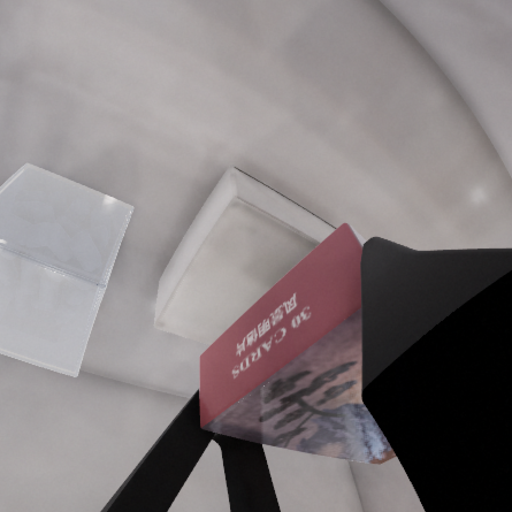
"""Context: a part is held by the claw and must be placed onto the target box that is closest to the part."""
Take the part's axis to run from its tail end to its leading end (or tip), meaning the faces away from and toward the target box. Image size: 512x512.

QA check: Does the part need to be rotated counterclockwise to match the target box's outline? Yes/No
Yes
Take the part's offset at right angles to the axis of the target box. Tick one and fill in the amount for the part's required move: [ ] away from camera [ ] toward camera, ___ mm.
Away from camera, 23 mm
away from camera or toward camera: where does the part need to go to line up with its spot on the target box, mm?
away from camera, 23 mm
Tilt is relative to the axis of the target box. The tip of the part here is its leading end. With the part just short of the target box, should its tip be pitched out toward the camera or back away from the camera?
Out toward the camera
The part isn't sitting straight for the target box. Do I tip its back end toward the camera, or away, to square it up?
Away
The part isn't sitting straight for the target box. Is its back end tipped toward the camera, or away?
Toward
